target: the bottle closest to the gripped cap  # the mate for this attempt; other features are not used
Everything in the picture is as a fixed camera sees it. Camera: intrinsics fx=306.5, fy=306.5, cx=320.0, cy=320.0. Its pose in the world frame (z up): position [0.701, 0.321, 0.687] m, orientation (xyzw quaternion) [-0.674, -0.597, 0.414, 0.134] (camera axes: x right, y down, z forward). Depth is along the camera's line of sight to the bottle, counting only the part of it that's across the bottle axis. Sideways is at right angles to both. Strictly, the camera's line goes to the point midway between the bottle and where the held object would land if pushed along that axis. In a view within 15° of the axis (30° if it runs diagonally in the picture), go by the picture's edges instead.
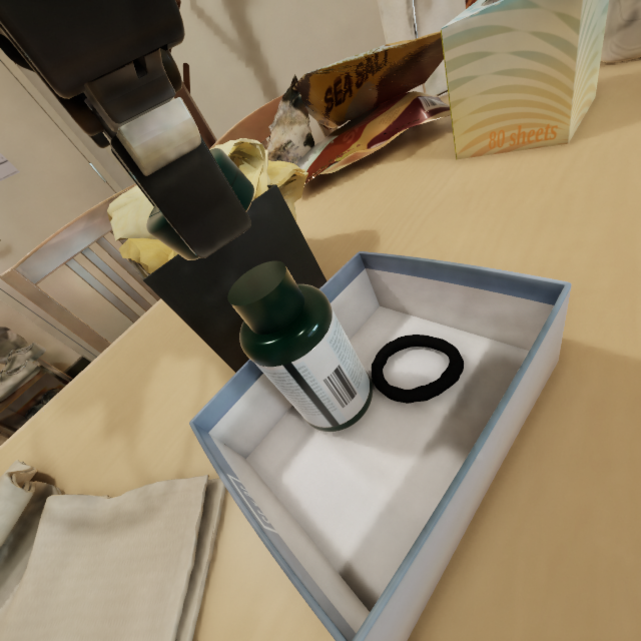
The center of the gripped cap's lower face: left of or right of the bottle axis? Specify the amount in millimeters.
right, 2 mm

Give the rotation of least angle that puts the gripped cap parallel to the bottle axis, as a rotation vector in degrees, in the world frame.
[-11, -9, 0]

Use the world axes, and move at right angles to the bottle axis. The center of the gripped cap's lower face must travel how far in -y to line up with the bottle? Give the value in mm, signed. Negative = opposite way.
2

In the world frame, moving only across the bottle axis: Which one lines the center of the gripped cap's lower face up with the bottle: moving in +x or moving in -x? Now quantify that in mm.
0 mm

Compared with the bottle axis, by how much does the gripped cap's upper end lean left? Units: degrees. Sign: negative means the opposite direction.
13.9

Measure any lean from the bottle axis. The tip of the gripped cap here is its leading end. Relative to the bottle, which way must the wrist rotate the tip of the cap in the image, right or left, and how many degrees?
Left, 13.9 degrees

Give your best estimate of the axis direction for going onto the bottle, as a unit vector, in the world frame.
[0.00, 0.00, -1.00]

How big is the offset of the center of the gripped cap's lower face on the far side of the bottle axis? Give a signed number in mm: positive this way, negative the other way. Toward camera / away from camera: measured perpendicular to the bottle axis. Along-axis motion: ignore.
-1

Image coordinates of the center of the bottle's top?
x=256, y=282

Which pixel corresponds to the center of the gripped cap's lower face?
x=218, y=221

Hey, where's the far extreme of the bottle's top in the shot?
x=248, y=270

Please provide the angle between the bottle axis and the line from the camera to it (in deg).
63.8°

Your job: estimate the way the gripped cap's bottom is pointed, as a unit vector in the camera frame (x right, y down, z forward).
[0.57, 0.50, 0.65]

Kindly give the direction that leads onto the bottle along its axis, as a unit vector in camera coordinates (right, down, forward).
[0.40, 0.67, 0.62]

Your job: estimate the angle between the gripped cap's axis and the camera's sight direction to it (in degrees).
74.2°

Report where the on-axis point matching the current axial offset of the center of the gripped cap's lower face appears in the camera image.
x=215, y=223

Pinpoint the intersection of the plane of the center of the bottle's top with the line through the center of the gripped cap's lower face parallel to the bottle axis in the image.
x=259, y=281

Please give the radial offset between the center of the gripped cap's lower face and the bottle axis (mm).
2 mm
